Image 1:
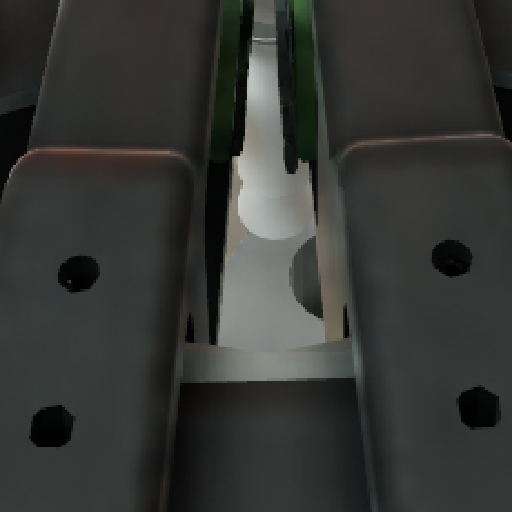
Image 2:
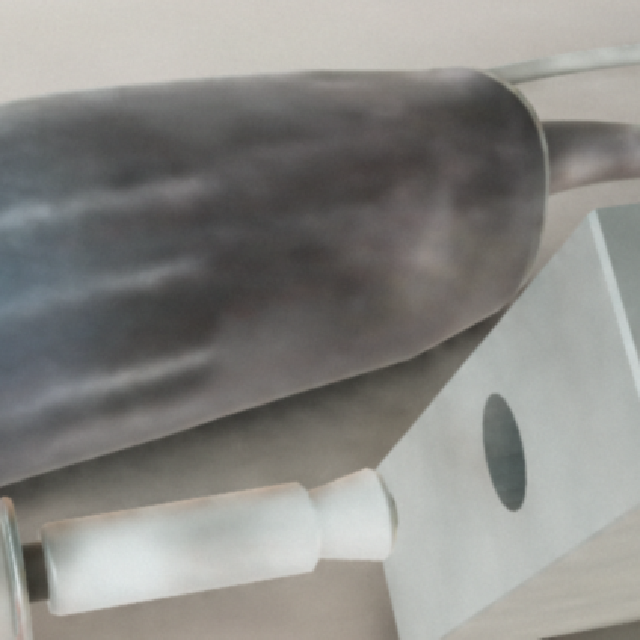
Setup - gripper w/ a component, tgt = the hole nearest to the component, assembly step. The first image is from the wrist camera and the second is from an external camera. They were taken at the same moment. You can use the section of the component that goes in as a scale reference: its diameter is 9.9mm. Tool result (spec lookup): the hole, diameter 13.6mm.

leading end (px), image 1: (276, 214)
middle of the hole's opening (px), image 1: (340, 275)
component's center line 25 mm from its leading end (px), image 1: (274, 82)
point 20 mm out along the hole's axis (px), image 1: (341, 180)
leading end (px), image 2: (392, 511)
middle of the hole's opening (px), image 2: (503, 452)
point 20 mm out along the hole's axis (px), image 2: (336, 479)
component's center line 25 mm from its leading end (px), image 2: (166, 549)
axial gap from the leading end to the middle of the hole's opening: 16 mm
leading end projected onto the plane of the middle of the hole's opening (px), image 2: (532, 487)
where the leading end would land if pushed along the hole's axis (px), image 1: (278, 290)

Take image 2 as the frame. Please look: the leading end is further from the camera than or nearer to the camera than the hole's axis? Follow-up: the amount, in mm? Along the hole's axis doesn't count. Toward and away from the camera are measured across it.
nearer, 7 mm

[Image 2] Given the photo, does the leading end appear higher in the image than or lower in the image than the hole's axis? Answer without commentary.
lower

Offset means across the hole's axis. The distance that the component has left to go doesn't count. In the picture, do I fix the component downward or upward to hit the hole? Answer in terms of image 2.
Fix it upward in the picture.

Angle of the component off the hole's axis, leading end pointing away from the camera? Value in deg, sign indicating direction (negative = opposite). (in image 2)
0

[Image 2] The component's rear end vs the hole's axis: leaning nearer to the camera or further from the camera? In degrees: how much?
0 degrees

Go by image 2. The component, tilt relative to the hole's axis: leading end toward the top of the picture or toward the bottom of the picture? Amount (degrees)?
0 degrees
